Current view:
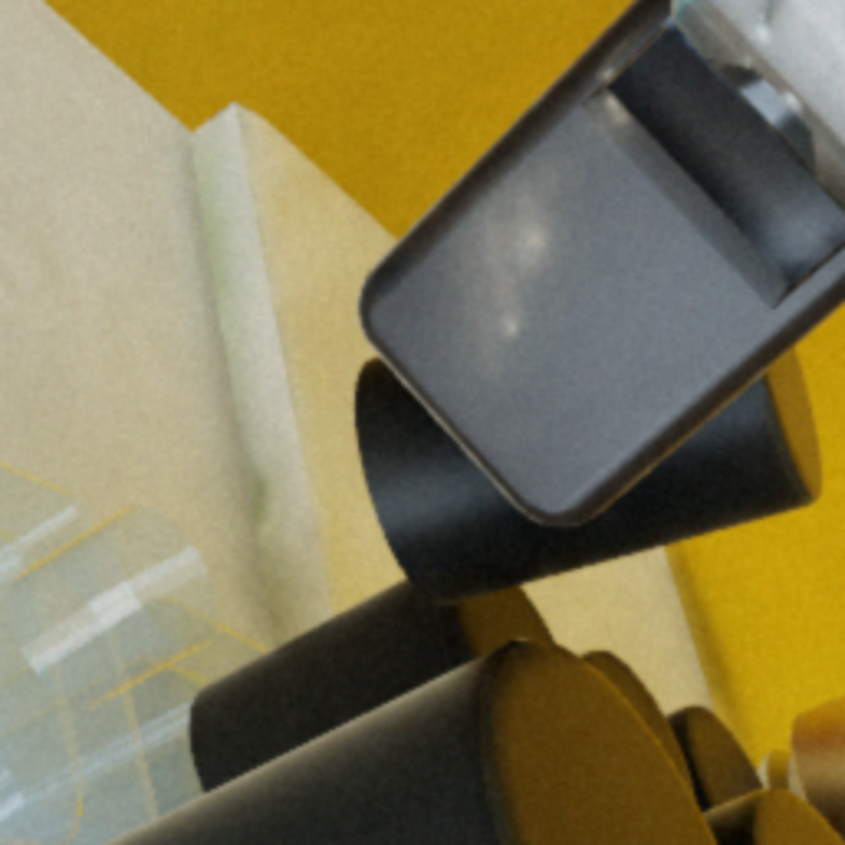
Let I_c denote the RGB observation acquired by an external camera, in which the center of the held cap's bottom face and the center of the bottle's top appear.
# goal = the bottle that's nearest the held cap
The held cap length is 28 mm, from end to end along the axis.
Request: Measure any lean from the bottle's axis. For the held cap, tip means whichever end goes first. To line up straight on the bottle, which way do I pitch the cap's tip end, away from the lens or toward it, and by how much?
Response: Away from the lens, 2°
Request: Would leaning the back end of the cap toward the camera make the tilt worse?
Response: No
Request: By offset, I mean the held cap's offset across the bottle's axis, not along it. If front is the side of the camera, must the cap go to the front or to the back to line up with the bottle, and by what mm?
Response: To the front, 2.9 mm.
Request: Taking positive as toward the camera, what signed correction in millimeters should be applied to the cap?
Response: +2.9 mm
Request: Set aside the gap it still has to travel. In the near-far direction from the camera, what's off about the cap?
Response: It's too far from the camera.
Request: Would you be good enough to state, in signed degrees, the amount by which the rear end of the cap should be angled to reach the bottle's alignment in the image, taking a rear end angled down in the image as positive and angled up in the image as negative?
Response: -12°
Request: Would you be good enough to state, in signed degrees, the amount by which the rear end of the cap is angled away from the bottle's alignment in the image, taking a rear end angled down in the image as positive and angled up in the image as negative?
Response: +12°
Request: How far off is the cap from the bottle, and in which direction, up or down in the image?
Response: 3.1 mm down
